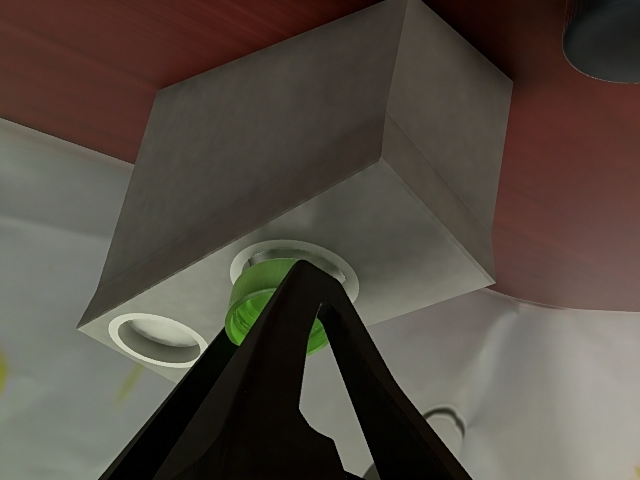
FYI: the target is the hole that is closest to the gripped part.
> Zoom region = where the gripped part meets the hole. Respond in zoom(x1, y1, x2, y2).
zoom(140, 130, 390, 380)
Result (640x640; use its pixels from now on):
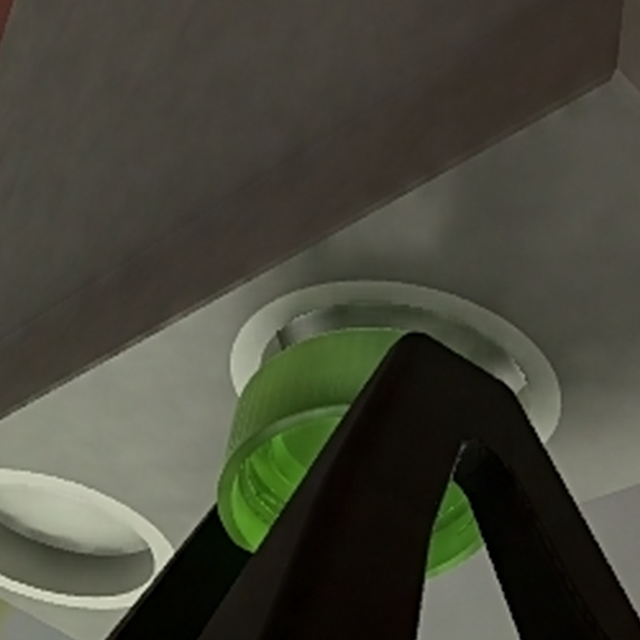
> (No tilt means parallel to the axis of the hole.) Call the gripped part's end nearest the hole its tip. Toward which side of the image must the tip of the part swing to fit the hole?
Right
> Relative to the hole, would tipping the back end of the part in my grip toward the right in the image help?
No
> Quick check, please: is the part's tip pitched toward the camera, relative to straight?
No
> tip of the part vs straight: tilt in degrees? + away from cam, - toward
+8.9°
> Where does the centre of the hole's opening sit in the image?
(393, 392)
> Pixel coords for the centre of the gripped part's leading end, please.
(368, 417)
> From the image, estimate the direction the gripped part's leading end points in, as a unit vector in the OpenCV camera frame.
[-0.02, -0.65, 0.76]
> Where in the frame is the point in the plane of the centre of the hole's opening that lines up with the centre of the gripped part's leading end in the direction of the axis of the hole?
(374, 389)
